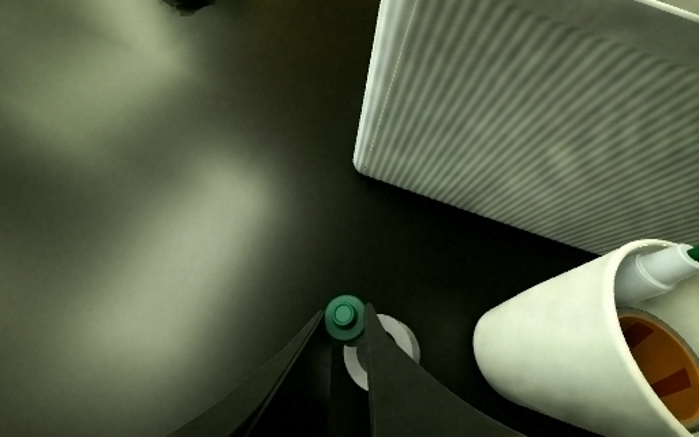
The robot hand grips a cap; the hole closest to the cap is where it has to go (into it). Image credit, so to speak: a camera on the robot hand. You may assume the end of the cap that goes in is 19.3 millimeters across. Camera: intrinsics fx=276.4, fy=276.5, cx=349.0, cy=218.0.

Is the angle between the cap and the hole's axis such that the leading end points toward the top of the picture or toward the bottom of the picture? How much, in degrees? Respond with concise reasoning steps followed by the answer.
Leading end at (352, 328)
20 mm back along its center line: (346, 318)
If it were straight, that would be at (338, 325)
The difference has a component of 7.9 px toward the top of the picture
At about 2.45 px/mm, that's 7.9 / 2.45 = 3.2 mm
Its rear end leans asin(3.2 / 20) = 9° that way, so its leading end points toward the bottom of the picture
So: Down, 9 deg
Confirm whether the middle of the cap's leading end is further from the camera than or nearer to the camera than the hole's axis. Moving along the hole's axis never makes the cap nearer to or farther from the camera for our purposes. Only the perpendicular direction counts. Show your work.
Leading end at (352, 328), hole at (376, 351)
Gap along the axis ≈ 10.5 mm
Pushed straight in, it lands at (359, 330)
Its miss has a component of 19.0 px further from the camera
Scale that way ≈ 1.87 px/mm
Offset = 19.0 / 1.87 = 10.2 mm
So: Further
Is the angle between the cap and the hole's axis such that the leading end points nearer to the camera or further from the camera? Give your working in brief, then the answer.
Leading end at (352, 328)
20 mm back along its center line: (346, 318)
If it were straight, that would be at (338, 325)
The difference has a component of 6.7 px nearer to the camera
At about 2.14 px/mm, that's 6.7 / 2.14 = 3.1 mm
Its rear end leans asin(3.1 / 20) = 9° that way, so its leading end points further from the camera
So: Further
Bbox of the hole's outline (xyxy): [356, 328, 398, 376]
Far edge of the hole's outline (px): (356, 349)
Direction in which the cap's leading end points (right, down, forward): [0.16, 0.55, 0.82]
